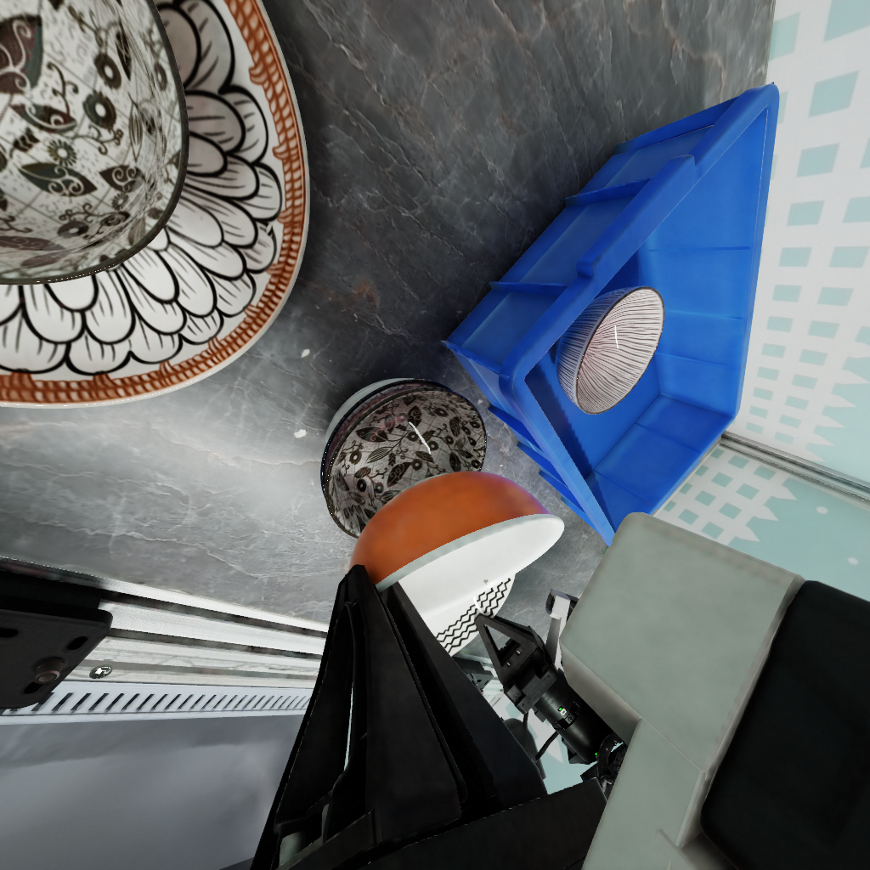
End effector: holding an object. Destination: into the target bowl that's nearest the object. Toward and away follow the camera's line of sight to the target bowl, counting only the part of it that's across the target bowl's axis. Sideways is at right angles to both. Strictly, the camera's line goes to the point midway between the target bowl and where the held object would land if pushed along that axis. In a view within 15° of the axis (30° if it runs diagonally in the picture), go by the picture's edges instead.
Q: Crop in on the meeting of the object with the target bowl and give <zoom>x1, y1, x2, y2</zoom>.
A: <zoom>220, 350, 540, 670</zoom>
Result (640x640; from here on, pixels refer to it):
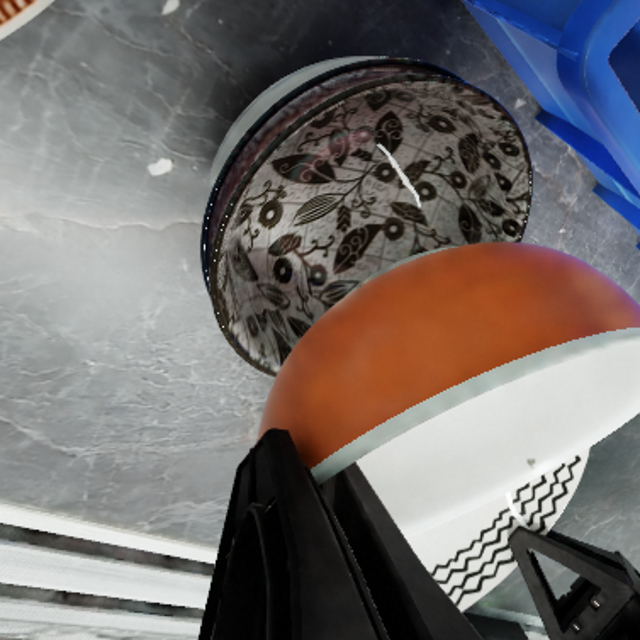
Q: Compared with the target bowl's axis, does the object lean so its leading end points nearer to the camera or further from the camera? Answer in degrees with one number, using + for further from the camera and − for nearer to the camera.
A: -15
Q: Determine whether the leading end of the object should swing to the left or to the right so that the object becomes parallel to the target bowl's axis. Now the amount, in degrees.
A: left, 15 deg
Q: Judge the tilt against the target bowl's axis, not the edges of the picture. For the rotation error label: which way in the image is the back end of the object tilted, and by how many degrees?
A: Left, 15°
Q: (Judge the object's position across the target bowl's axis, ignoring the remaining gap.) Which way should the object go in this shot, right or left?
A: It should go right.
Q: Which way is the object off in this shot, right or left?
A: It's off to the left.
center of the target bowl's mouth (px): [392, 244]
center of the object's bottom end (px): [414, 298]
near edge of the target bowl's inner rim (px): [296, 131]
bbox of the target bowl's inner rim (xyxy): [221, 83, 527, 380]
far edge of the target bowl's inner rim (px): [460, 324]
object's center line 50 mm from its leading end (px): [486, 463]
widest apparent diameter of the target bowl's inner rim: 347 px
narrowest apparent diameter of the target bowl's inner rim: 251 px
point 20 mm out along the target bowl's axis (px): [422, 278]
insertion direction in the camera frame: [-0.50, -0.43, 0.75]
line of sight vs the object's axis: 65 deg
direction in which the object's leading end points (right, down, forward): [-0.38, -0.73, 0.57]
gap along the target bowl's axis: 26 mm
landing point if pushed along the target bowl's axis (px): [375, 252]
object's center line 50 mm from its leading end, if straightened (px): [515, 418]
